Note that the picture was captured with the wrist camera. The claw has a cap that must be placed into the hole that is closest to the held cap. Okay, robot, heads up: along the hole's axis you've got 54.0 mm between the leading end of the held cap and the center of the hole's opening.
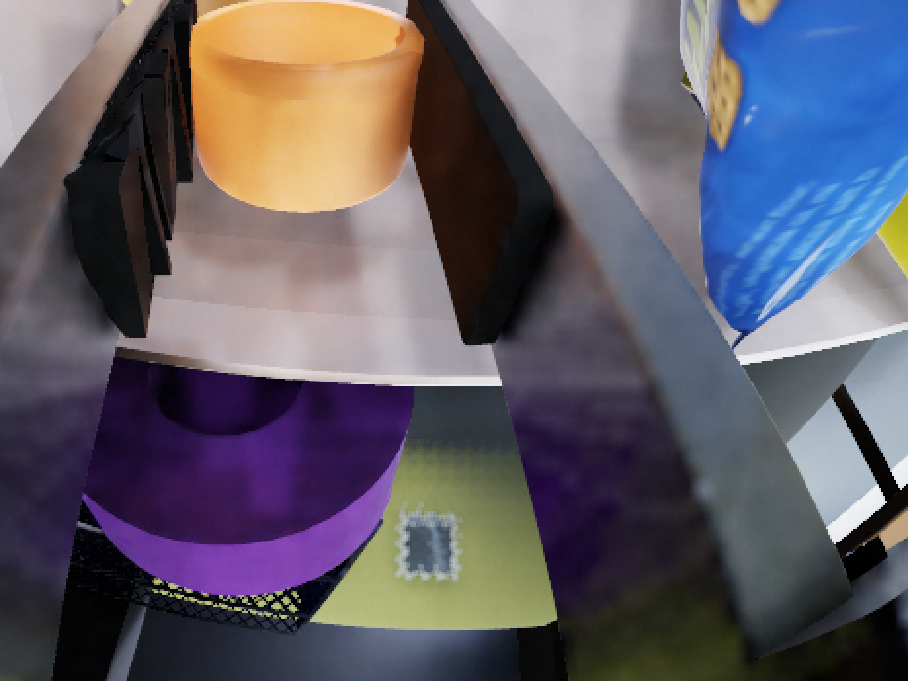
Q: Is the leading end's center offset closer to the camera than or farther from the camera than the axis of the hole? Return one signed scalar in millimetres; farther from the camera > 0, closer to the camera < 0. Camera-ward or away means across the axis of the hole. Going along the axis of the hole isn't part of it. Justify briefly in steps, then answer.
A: Leading end at [302, 155], hole at [225, 372]
Gap along the axis ≈ 54.0 mm
Pushed straight in, it lands at [301, 387]
Its miss has a component of 19.4 px closer to the camera
Scale that way ≈ 3.76 px/mm
Offset = 19.4 / 3.76 = 5.2 mm
So: -5.2
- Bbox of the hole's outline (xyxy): [148, 318, 302, 435]
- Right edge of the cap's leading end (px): [403, 150]
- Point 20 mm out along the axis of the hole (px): [216, 304]
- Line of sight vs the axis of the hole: 39°
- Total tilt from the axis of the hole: 1°
